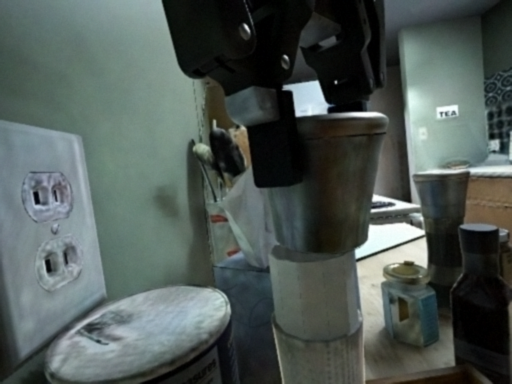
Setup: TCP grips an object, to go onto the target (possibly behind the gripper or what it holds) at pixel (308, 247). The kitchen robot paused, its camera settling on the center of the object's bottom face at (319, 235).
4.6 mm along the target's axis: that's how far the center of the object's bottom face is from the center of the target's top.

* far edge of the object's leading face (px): (317, 221)
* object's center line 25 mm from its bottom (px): (318, 190)
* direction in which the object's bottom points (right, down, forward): [0.07, 0.98, 0.19]
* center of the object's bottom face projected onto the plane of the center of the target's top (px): (320, 244)
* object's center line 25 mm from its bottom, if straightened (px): (314, 190)
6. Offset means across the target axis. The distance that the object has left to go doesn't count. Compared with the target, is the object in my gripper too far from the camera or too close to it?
It's too far from the camera.
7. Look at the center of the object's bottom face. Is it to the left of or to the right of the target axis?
right
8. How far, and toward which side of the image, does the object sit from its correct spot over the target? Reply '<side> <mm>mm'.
right 6.3mm
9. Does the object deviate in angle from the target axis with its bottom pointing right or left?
left
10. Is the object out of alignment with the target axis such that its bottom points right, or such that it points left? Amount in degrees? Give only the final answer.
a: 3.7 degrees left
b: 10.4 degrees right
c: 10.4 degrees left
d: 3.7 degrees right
a
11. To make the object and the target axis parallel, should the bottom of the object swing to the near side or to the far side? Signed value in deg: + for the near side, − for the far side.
6.3
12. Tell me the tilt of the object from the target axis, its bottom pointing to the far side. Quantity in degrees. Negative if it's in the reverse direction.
6.3
